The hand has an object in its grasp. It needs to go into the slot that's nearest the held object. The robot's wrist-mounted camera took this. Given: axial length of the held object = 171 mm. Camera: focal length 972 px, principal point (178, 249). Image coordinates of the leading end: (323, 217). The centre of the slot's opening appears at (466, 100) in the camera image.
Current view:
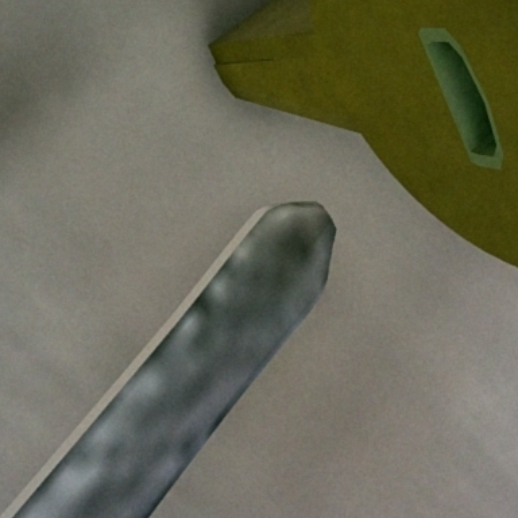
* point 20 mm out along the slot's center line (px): (293, 238)
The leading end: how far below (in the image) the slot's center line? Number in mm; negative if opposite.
0.1
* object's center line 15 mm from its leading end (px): (220, 346)
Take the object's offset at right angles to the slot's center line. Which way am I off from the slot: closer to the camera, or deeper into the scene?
Deeper into the scene.
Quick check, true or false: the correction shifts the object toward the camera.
True
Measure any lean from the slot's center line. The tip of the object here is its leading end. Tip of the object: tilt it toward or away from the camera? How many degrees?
Toward, 12°
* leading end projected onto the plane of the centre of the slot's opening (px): (457, 110)
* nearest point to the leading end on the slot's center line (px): (329, 210)
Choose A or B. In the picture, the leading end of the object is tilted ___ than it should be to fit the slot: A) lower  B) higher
B
